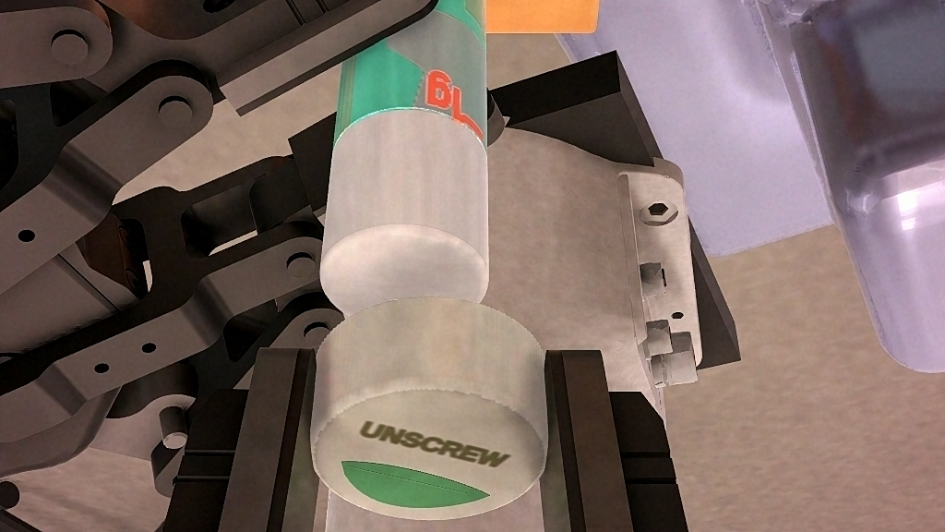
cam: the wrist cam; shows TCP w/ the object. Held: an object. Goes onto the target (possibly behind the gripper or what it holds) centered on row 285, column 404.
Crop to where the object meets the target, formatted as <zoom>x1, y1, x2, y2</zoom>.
<zoom>270, 130, 630, 490</zoom>
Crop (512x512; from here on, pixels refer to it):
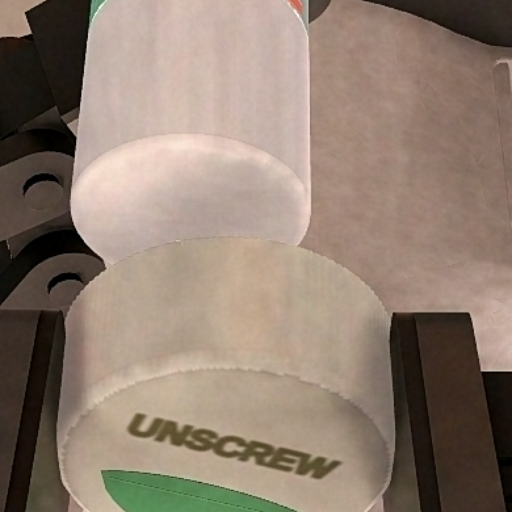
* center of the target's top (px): (190, 221)
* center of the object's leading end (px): (228, 346)
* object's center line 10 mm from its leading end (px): (226, 432)
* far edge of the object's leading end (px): (222, 441)
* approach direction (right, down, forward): [0.01, -0.78, 0.62]
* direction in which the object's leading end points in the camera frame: [-0.01, -0.72, 0.69]
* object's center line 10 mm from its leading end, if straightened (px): (225, 437)
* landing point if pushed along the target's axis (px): (232, 222)
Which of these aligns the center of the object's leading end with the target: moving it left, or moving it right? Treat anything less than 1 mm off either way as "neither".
left
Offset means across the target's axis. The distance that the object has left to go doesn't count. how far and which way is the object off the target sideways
4.3 mm right
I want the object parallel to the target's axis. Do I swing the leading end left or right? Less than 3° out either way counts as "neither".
neither
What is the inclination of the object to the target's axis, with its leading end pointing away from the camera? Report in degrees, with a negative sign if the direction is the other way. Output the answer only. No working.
5
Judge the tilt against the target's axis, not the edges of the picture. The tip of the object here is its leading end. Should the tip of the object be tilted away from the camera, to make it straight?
No
